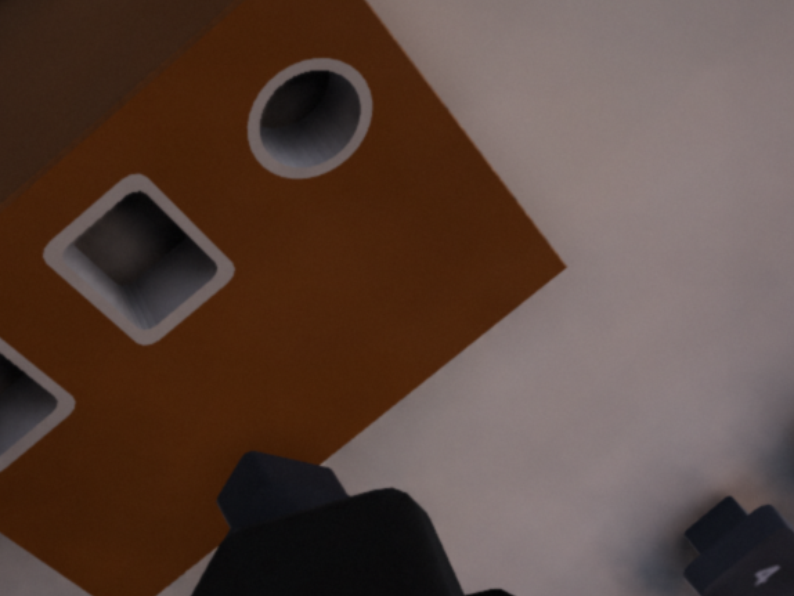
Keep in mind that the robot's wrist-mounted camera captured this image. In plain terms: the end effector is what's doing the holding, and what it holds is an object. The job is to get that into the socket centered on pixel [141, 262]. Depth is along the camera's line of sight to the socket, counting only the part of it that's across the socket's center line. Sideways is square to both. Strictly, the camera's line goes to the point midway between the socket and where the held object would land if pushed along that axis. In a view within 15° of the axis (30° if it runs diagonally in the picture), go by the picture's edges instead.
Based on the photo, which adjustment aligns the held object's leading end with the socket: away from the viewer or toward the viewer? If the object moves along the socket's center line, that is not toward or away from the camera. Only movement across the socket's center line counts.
Toward
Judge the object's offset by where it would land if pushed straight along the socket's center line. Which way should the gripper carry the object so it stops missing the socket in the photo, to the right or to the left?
It should carry it to the left.
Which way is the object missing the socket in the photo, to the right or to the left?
It's missing it to the right.
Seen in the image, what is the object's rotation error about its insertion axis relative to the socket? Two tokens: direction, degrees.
anticlockwise 24
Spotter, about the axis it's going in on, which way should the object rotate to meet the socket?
Clockwise
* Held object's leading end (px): (275, 487)
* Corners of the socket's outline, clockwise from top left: (56, 255), (137, 185), (222, 269), (145, 334)
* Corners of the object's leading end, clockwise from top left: (246, 449), (336, 469), (302, 522), (212, 505)
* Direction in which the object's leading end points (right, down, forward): [-0.36, -0.59, 0.73]
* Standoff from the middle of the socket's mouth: 20.4 mm
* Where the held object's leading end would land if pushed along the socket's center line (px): (196, 337)
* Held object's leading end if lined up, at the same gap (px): (217, 411)
